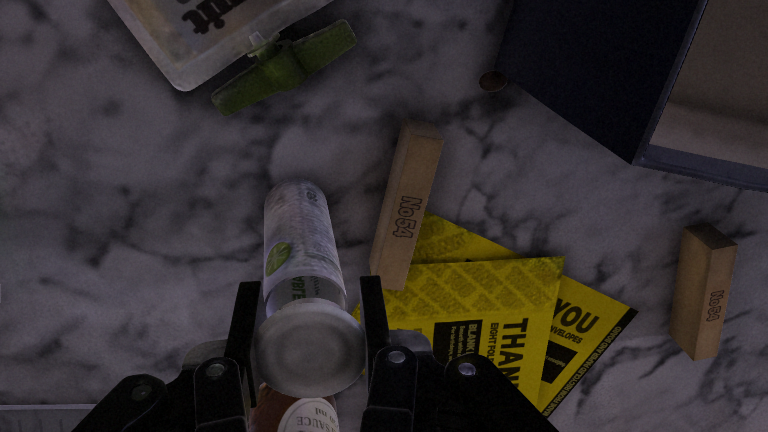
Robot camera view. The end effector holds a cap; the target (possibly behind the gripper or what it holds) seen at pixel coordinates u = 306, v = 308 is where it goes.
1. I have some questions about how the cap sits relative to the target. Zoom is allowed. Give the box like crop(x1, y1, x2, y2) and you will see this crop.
crop(230, 192, 470, 432)
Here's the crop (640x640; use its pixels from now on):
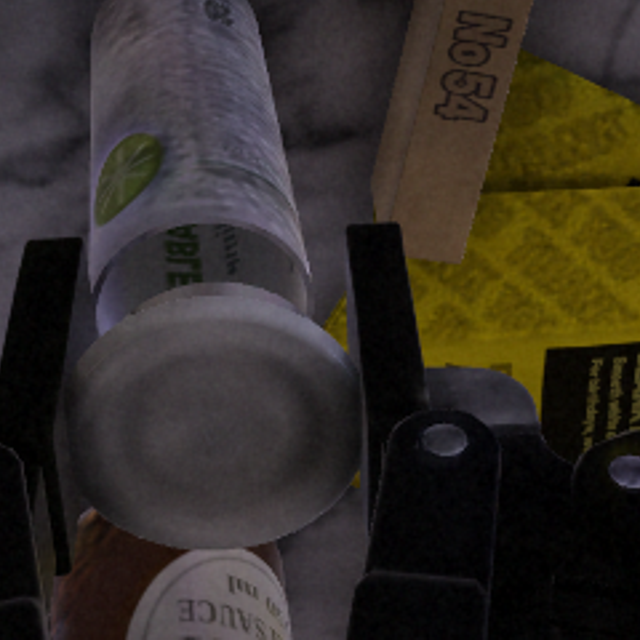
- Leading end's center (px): (216, 377)
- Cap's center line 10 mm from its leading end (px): (215, 432)
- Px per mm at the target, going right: 7.6
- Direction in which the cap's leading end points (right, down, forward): [-0.09, -0.46, 0.88]
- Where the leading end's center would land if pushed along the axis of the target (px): (205, 267)
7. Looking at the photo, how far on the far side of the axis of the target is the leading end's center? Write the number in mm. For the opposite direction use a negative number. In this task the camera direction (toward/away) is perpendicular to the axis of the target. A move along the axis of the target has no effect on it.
-6.9
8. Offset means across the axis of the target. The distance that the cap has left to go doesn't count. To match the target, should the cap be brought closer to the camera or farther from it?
Farther
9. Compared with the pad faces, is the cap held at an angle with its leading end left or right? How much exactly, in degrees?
0°
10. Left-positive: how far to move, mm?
0.9 mm
